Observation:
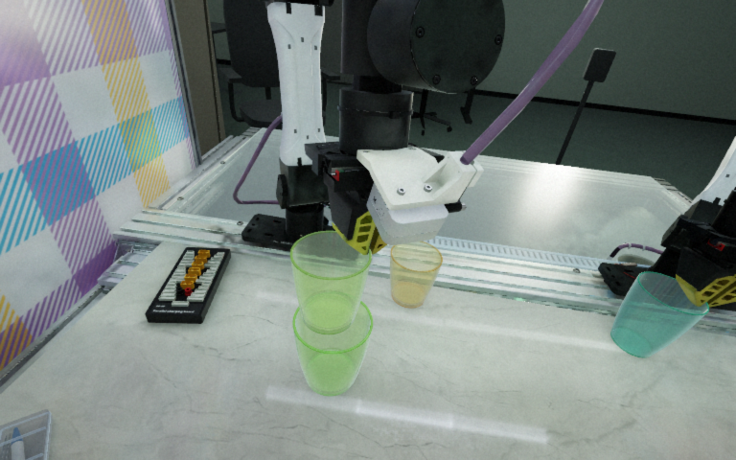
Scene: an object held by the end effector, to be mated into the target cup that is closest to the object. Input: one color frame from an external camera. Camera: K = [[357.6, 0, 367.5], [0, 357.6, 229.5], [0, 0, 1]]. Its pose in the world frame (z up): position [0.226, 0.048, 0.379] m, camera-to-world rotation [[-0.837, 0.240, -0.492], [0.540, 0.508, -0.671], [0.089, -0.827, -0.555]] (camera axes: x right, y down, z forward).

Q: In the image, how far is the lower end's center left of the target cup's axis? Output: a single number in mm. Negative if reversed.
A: 5.1
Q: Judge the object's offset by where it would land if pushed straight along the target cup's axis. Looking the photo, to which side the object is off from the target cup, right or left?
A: Left
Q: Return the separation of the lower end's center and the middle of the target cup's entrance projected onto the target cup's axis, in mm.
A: 8.7 mm
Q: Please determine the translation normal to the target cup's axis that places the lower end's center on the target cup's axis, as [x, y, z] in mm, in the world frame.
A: [-5.5, 0.6, 0.0]
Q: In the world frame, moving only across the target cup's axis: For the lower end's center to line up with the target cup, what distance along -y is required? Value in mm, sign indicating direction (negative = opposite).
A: -0.6
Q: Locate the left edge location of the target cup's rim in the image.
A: [295, 318]
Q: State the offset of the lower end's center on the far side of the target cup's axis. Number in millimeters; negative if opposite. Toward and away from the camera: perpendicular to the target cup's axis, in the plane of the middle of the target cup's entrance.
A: -2.2
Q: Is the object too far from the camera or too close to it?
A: Too close to the camera, by 2.2 mm.
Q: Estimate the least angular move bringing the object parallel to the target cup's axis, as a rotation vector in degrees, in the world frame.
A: [-1, 1, 0]
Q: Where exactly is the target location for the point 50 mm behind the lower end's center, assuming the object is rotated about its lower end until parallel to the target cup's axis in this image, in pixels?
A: [330, 278]
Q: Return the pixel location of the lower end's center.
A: [328, 315]
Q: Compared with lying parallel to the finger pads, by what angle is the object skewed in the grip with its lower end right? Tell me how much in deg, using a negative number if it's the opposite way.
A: 1
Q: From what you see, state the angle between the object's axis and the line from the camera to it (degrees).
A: 44°
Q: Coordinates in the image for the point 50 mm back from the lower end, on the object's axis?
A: [330, 277]
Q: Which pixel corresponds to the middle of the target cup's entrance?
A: [333, 319]
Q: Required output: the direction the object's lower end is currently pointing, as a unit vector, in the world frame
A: [0.02, 0.02, -1.00]
